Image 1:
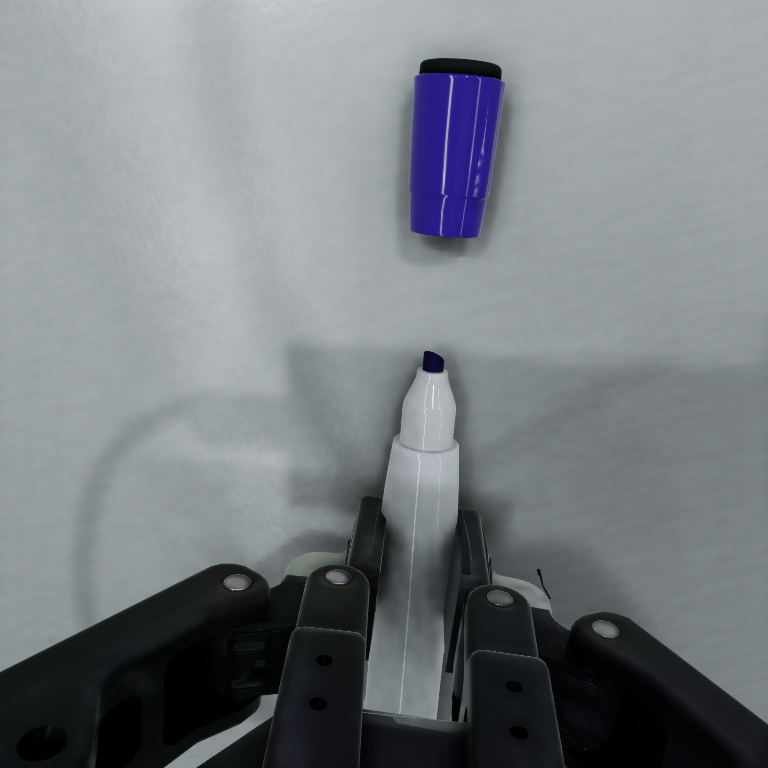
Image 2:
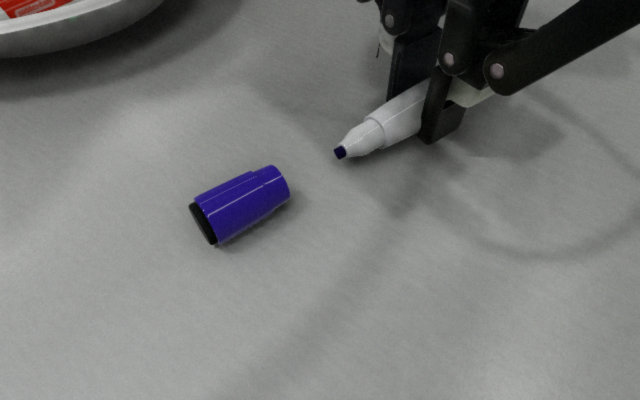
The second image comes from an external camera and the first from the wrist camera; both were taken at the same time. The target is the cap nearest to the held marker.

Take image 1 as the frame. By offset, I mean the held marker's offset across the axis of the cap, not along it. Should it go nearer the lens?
Yes
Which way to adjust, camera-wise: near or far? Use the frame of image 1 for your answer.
Near.
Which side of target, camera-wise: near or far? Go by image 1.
Far.
